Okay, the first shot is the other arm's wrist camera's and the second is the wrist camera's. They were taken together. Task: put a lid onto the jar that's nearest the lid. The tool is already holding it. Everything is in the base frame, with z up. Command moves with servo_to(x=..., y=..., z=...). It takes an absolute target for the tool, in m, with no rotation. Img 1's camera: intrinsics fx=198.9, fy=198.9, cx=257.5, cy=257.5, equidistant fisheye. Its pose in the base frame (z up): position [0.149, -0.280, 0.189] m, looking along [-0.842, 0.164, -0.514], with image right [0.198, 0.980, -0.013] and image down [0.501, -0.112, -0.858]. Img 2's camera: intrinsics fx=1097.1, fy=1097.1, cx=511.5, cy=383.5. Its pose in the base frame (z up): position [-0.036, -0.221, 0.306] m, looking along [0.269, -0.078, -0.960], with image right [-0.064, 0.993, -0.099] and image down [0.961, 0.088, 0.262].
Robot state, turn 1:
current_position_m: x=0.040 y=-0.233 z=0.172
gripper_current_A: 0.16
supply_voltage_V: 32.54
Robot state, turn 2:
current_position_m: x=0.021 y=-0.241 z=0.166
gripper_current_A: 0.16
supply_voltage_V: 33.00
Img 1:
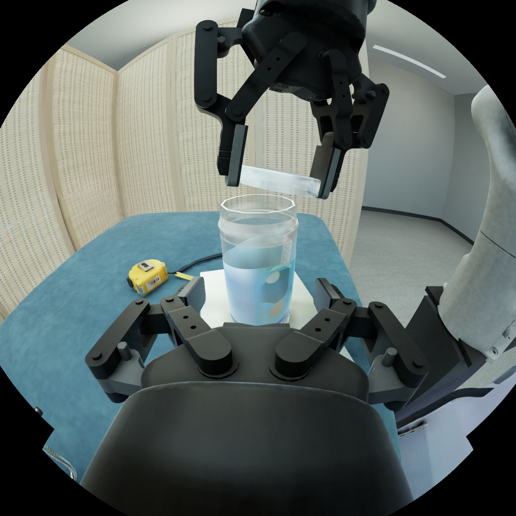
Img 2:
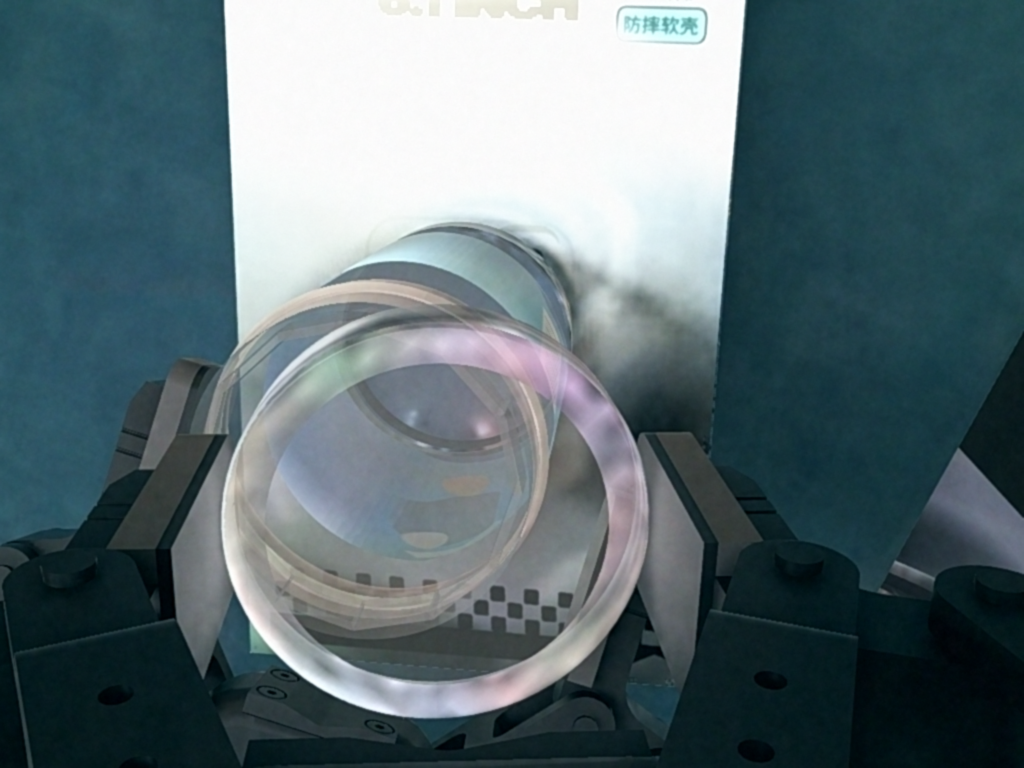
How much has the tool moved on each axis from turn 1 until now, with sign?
x=-0.019 y=-0.008 z=-0.006
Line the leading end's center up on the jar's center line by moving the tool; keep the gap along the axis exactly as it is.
servo_to(x=0.022, y=-0.255, z=0.166)
